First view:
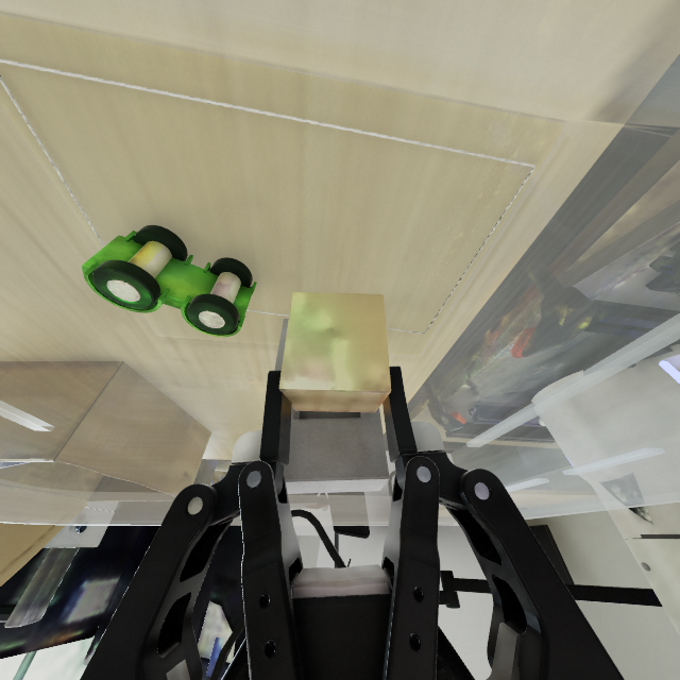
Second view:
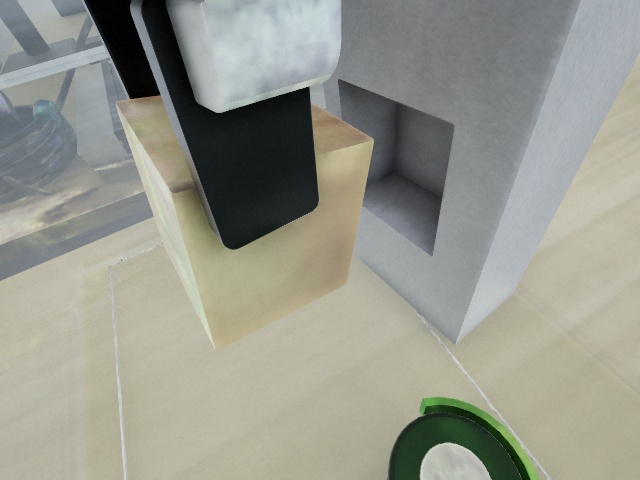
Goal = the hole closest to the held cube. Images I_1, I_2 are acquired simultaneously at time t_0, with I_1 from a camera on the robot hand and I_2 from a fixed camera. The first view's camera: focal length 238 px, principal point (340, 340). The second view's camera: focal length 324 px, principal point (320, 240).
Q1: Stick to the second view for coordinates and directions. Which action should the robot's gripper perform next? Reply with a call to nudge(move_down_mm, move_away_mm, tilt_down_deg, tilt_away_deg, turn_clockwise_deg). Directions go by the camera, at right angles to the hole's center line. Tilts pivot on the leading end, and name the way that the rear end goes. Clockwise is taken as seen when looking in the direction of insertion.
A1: nudge(8.3, 0.5, 9, 9, -3)
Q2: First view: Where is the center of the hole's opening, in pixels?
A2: (329, 384)
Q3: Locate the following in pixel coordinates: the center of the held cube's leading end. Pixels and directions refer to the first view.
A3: (336, 370)
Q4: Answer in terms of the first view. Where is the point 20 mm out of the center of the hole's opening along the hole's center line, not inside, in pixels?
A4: (328, 369)
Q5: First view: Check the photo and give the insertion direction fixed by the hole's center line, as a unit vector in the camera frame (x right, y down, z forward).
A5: [-0.01, 0.65, 0.76]
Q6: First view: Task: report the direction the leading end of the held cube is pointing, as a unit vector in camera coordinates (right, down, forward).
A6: [-0.01, 0.46, 0.89]
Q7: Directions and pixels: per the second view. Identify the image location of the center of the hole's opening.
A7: (386, 170)
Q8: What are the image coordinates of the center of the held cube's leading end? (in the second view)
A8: (313, 185)
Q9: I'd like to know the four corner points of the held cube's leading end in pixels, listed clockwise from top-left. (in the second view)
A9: (275, 79), (376, 139), (348, 284), (278, 210)
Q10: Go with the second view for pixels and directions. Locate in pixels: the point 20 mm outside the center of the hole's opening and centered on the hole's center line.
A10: (342, 196)
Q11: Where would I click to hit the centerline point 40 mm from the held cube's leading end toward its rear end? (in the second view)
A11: (190, 224)
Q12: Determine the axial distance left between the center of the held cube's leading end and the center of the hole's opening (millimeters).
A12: 27.5 mm
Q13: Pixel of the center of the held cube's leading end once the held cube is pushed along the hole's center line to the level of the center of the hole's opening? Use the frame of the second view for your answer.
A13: (376, 149)
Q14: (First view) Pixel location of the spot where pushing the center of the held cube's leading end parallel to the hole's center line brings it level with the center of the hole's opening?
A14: (336, 391)
